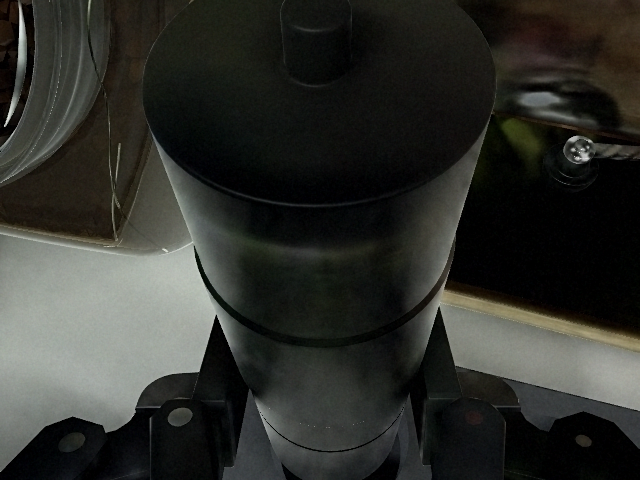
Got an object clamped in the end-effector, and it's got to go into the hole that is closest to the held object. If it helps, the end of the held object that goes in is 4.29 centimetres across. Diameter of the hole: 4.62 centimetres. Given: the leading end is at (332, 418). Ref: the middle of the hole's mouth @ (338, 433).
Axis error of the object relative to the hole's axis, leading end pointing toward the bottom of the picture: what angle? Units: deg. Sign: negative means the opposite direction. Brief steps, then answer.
Leading end at (332, 418)
50 mm back along its center line: (330, 363)
If it were straight, that would be at (327, 381)
The difference has a component of 18.2 px toward the top of the picture
At about 3.82 px/mm, that's 18.2 / 3.82 = 4.8 mm
Its upper end leans asin(4.8 / 50) = 6° that way, so its leading end points toward the bottom of the picture
Answer: +6

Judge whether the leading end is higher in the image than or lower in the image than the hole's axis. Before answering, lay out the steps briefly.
Leading end at (332, 418), hole at (338, 433)
Gap along the axis ≈ 3.1 mm
Pushed straight in, it lands at (332, 420)
Its miss has a component of 13.0 px toward the top of the picture
Scale that way ≈ 3.09 px/mm
Offset = 13.0 / 3.09 = 4.2 mm
Answer: higher

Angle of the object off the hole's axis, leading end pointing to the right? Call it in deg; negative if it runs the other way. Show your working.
Leading end at (332, 418)
50 mm back along its center line: (330, 363)
If it were straight, that would be at (327, 381)
The difference has a component of 3.3 px to the right
At about 3.85 px/mm, that's 3.3 / 3.85 = 0.9 mm
Its upper end leans asin(0.9 / 50) = 1° that way, so its leading end points to the left
Answer: -1
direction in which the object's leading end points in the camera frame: [0.03, 0.54, 0.84]
